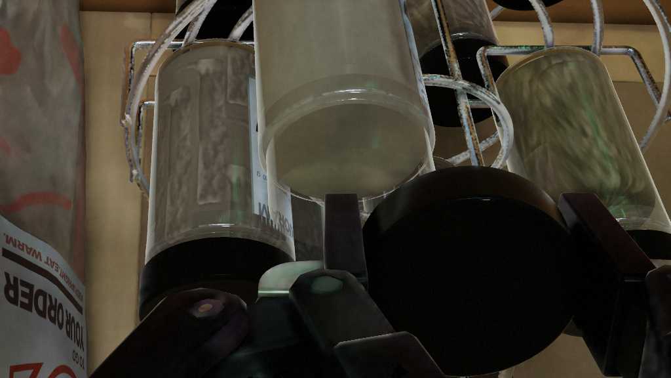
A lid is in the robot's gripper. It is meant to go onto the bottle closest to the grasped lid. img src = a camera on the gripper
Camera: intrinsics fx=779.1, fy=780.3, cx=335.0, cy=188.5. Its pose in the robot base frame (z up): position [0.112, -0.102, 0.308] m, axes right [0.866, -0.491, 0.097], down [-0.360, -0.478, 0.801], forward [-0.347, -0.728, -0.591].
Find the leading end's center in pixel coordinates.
[461, 258]
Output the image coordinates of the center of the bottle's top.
[348, 155]
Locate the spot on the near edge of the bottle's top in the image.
[333, 96]
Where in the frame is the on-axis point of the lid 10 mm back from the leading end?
[468, 287]
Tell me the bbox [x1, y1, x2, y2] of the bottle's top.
[262, 94, 435, 205]
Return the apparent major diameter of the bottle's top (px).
175 px
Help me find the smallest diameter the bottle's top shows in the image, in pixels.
110 px
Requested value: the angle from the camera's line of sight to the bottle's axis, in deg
51.5°
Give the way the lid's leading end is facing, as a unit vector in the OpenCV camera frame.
[0.00, -0.51, 0.86]
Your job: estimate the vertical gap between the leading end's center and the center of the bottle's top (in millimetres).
34.0 mm
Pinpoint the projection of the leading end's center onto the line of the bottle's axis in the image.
[365, 278]
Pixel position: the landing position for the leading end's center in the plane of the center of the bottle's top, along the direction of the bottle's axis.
[434, 136]
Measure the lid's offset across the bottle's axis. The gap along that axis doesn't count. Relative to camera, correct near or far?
Far
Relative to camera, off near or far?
Near
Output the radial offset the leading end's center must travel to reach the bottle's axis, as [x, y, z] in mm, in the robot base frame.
[-20.2, 5.7, 0.0]
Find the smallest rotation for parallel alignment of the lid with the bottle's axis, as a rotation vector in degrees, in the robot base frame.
[23, -7, 0]
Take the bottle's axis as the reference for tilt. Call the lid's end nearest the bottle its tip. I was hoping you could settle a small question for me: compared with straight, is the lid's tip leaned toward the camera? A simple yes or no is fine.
No
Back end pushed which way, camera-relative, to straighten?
Away from the camera.
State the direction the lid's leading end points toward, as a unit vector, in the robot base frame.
[-0.12, -0.39, -0.91]
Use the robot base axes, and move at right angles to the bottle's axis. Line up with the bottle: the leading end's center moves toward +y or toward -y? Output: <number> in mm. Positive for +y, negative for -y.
+5.7
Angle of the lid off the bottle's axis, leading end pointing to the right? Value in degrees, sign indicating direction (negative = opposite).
+1.3
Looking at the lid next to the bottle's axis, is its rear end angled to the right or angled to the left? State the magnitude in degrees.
Left, 1.3°
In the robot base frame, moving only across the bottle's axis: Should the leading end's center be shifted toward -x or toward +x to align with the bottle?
-x
